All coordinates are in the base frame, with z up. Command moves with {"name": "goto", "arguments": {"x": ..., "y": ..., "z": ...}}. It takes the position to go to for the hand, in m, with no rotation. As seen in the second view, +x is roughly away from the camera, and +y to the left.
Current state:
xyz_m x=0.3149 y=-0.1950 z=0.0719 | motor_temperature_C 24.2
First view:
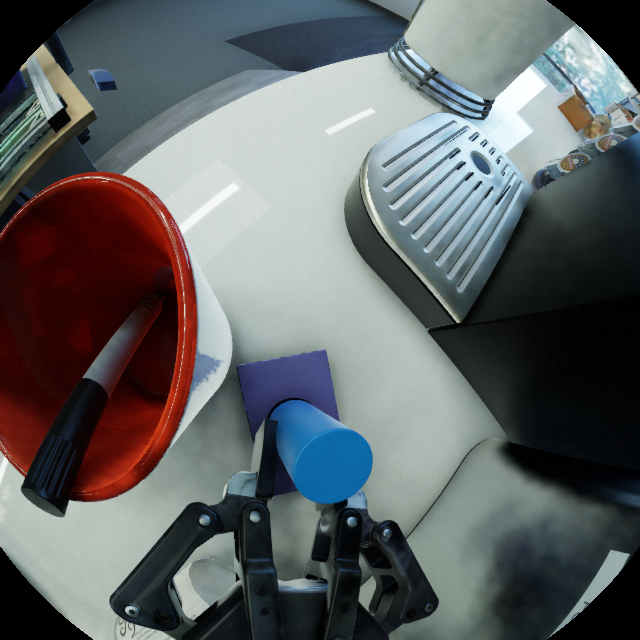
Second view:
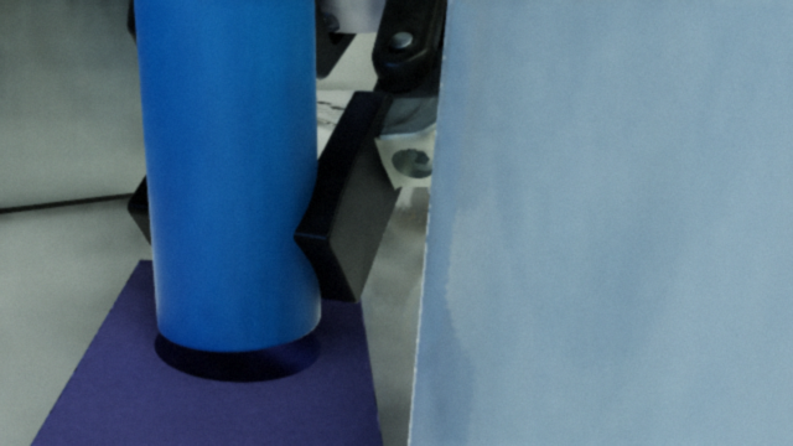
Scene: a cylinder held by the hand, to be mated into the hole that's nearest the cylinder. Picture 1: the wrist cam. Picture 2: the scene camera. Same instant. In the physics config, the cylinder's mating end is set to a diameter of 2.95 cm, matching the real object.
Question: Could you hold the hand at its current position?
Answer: {"name": "goto", "arguments": {"x": 0.3149, "y": -0.1950, "z": 0.0719}}
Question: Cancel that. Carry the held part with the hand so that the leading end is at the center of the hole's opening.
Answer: {"name": "goto", "arguments": {"x": 0.3152, "y": -0.1950, "z": 0.0672}}
